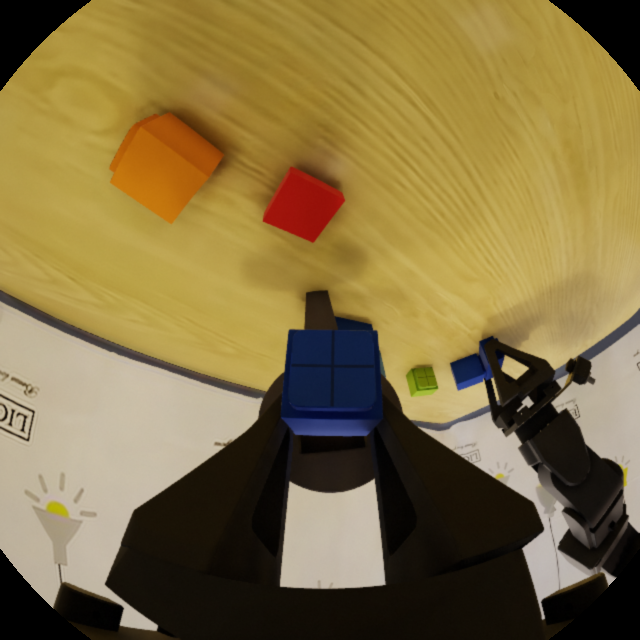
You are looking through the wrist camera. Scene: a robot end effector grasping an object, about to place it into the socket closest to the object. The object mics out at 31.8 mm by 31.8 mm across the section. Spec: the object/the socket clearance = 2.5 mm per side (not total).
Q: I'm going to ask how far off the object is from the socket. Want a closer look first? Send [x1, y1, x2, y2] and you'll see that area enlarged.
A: [230, 290, 430, 490]
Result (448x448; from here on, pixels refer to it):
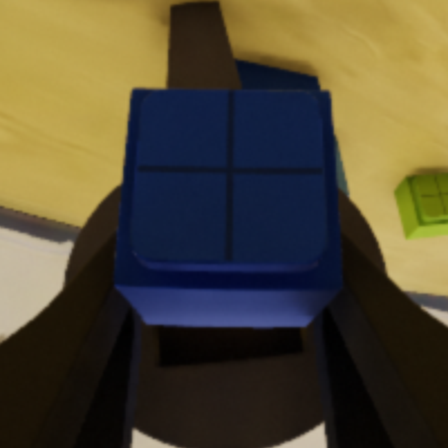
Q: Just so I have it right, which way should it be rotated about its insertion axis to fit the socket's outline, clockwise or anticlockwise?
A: Anticlockwise
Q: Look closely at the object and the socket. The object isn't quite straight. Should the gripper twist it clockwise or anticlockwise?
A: anticlockwise
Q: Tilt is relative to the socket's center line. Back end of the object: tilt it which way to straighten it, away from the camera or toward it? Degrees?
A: Away from the camera, 5°
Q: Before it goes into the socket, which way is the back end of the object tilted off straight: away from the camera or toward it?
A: The back end is tilted 5° toward the camera.
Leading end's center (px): (227, 250)
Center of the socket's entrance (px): (224, 288)
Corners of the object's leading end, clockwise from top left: (155, 177), (303, 179), (307, 327), (145, 324)
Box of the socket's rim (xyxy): [147, 213, 310, 367]
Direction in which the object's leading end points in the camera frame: [0.03, 0.53, 0.85]
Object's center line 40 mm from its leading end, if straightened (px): (222, 157)
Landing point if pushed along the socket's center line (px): (229, 288)
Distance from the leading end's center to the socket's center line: 0.0012 m
